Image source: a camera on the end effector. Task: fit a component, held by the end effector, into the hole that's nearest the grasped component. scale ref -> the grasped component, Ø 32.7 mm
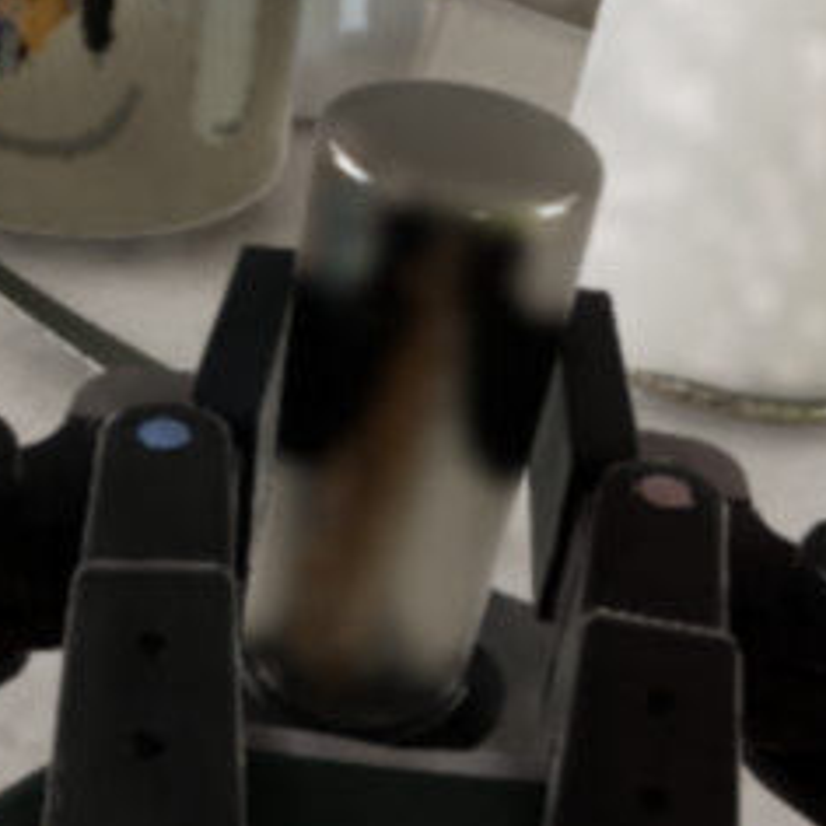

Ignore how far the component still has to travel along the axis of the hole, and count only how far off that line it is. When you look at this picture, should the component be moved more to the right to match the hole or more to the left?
right

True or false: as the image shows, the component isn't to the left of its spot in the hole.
False

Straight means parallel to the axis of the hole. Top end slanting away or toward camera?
toward
